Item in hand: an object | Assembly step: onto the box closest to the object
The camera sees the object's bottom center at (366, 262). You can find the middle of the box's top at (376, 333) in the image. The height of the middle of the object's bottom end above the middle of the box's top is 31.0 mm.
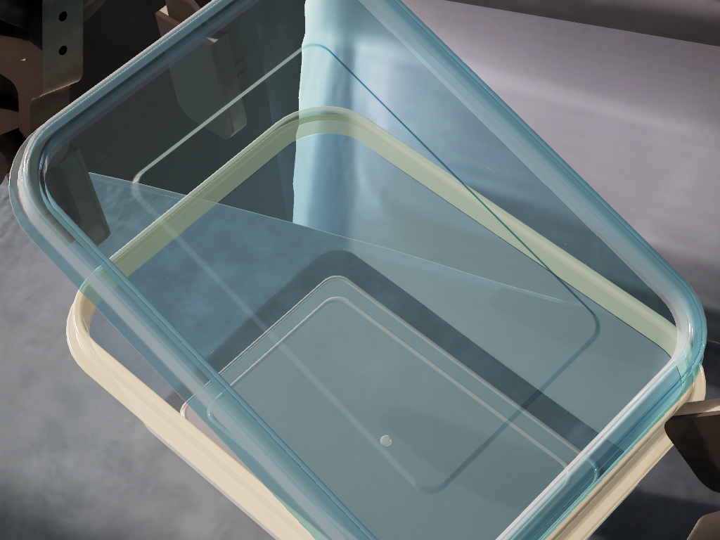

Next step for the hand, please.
Tilt the object's tail end 15° to the left and 15° away from the viewer, pivoting on its bottom. Move the object 0.7 mm to the right. Then slide it straight on.
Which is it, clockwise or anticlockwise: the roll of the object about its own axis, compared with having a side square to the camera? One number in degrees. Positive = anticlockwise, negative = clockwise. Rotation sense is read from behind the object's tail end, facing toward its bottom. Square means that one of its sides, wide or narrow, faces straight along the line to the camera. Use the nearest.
-17
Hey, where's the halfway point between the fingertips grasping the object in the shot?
(636, 520)
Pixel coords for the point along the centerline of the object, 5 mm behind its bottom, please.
(371, 254)
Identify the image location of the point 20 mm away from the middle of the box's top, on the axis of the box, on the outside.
(371, 287)
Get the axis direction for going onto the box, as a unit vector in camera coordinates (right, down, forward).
[0.06, 0.59, 0.80]
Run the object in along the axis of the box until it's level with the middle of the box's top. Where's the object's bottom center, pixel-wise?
(373, 335)
